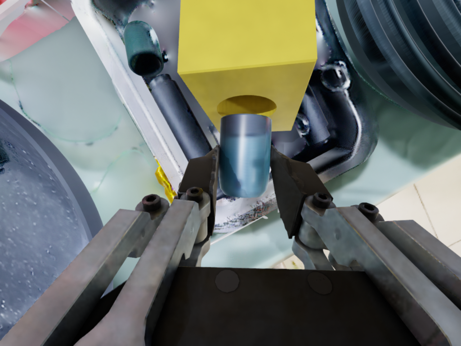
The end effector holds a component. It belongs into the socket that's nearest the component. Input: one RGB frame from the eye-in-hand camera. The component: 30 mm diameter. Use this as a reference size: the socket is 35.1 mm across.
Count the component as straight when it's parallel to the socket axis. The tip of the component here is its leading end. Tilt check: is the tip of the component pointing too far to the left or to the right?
right
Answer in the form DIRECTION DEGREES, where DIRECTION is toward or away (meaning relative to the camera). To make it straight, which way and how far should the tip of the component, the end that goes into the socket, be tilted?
away 11
